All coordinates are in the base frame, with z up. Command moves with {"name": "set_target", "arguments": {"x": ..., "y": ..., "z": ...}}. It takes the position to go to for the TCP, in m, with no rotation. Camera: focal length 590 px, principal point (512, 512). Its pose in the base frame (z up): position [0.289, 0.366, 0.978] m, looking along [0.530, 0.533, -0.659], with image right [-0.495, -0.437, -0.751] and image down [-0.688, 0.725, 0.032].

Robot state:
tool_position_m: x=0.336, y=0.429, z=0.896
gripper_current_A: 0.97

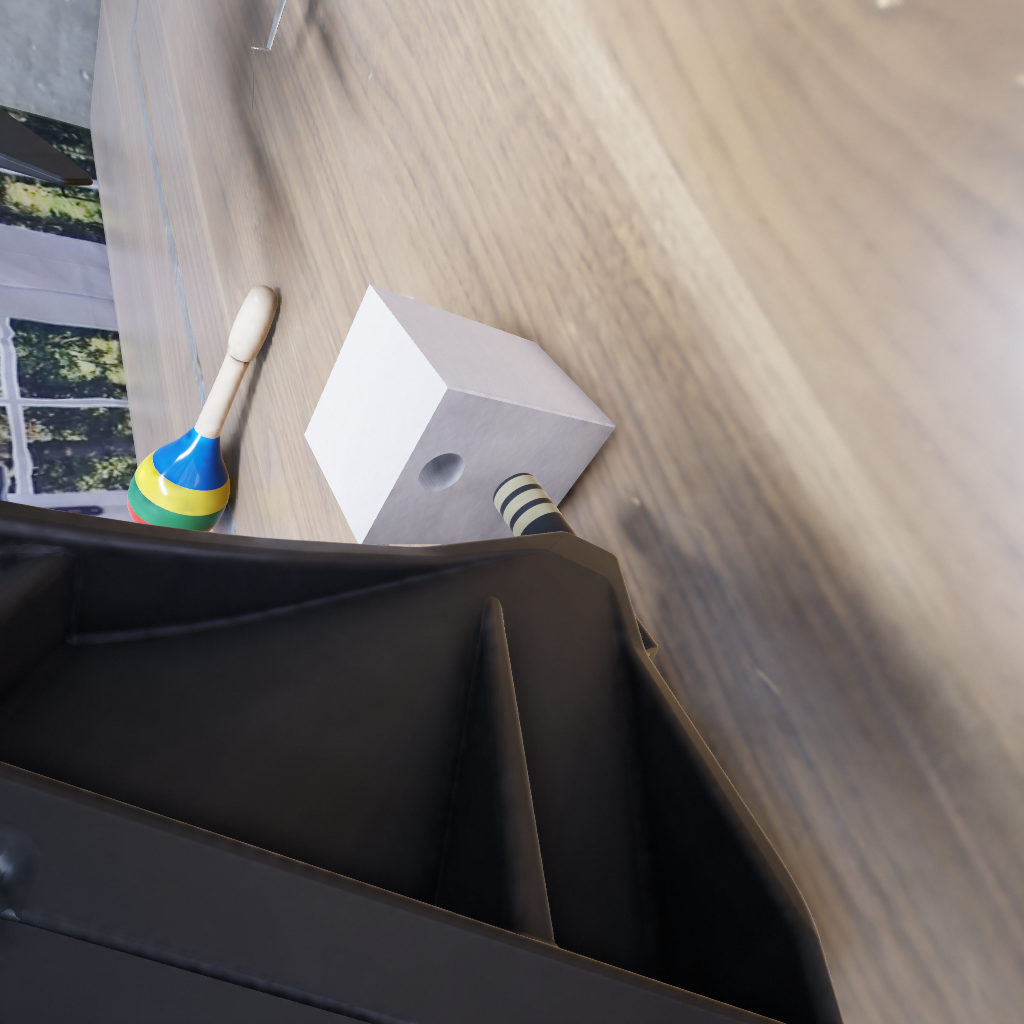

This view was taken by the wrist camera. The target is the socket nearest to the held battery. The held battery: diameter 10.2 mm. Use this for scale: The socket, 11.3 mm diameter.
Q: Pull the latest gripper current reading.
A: 0.97 A
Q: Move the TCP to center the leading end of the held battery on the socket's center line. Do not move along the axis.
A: {"name": "set_target", "arguments": {"x": 0.336, "y": 0.437, "z": 0.903}}
